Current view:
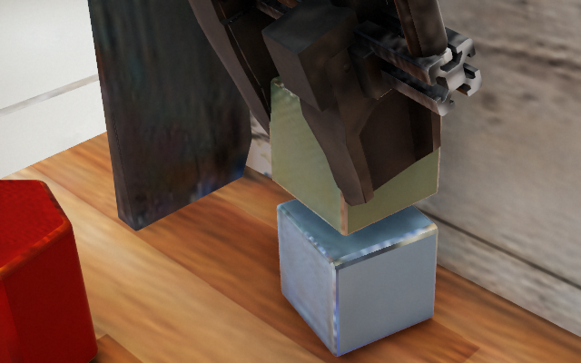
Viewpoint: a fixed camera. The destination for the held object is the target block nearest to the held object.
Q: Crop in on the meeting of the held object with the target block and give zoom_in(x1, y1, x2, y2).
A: zoom_in(240, 90, 510, 360)
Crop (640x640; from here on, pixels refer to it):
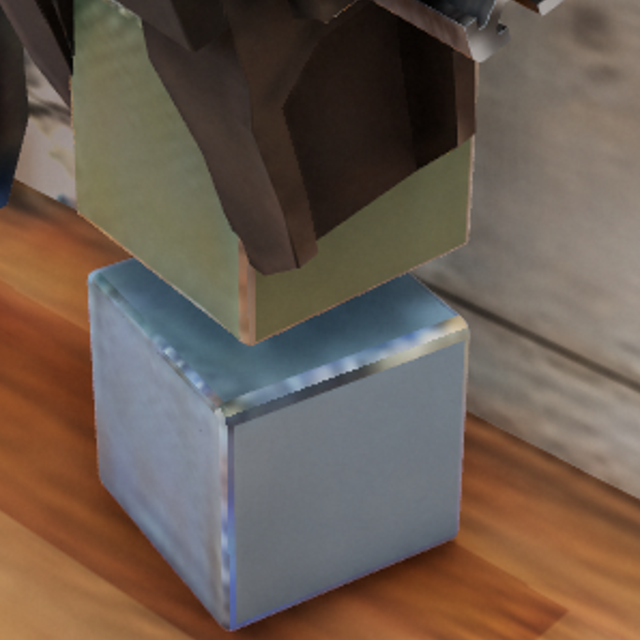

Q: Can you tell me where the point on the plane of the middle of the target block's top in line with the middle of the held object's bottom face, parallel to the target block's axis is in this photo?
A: (271, 271)

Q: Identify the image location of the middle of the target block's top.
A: (274, 293)

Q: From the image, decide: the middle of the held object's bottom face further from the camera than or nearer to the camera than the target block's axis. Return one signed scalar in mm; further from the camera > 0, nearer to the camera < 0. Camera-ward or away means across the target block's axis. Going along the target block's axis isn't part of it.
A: +4

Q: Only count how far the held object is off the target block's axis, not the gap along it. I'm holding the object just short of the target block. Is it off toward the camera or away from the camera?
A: It's off away from the camera.

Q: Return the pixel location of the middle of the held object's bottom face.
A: (271, 229)

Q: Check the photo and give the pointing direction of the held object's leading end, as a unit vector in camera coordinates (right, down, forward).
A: [0.04, 0.83, 0.55]

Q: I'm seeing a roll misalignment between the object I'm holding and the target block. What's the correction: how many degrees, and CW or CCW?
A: 7° CW

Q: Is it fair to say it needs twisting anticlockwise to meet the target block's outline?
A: No
